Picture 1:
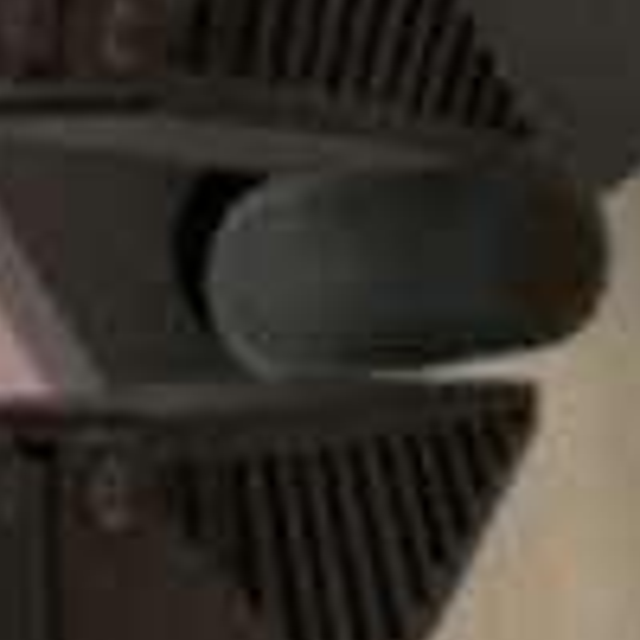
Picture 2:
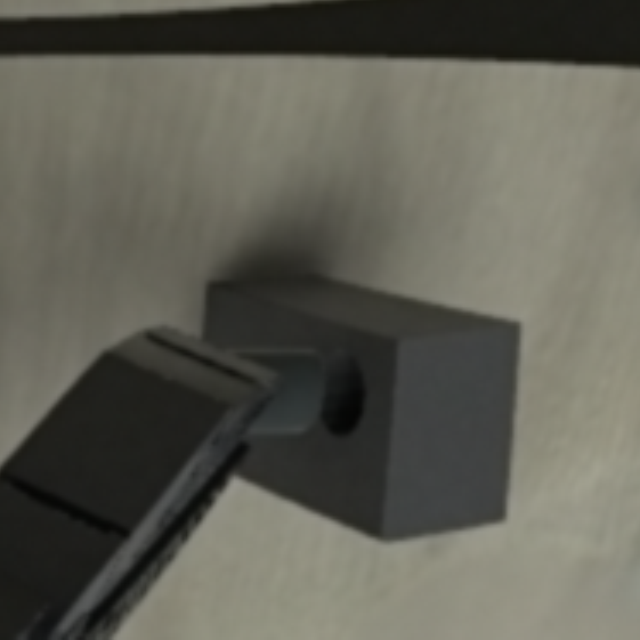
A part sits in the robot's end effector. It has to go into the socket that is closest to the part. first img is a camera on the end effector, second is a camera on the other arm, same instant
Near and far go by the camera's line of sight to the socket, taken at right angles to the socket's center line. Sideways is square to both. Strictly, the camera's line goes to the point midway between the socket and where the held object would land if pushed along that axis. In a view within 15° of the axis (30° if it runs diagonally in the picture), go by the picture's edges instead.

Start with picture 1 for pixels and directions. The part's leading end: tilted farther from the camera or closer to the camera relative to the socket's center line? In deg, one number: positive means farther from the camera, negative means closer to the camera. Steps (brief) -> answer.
Leading end at (285, 279)
30 mm back along its center line: (470, 279)
If it were straight, that would be at (400, 283)
The difference has a component of 73.6 px farther from the camera
At about 10.9 px/mm, that's 73.6 / 10.9 = 6.8 mm
Its back end leans asin(6.8 / 30) = 13° that way, so its leading end points closer to the camera
Answer: -13
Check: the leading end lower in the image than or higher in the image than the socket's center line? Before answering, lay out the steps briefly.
Leading end at (285, 279), socket at (266, 250)
Gap along the axis ≈ 7.5 mm
Pushed straight in, it lands at (261, 278)
Its miss has a component of 28.1 px down in the image
Scale that way ≈ 10.58 px/mm
Offset = 28.1 / 10.58 = 2.7 mm
Answer: Lower
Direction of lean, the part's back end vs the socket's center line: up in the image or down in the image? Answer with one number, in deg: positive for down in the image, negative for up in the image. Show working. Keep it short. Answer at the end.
Leading end at (285, 279)
30 mm back along its center line: (470, 279)
If it were straight, that would be at (400, 283)
The difference has a component of 5.8 px up in the image
At about 12.13 px/mm, that's 5.8 / 12.13 = 0.5 mm
Its back end leans asin(0.5 / 30) = 1° that way, so its leading end points down in the image
Answer: -1
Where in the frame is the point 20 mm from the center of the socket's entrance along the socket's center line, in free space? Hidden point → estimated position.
(336, 251)
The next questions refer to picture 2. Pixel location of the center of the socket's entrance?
(340, 393)
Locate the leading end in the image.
(311, 390)
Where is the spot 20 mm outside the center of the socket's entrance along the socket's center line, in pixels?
(247, 403)
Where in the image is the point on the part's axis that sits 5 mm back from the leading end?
(286, 390)
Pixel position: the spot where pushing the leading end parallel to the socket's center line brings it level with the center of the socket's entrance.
(345, 386)
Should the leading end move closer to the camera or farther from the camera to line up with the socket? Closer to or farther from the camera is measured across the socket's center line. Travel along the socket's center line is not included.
Farther
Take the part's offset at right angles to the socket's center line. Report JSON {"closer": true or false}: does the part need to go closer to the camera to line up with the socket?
{"closer": false}
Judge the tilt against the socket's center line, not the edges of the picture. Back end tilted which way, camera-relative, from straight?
Away from the camera.
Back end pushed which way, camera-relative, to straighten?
Toward the camera.
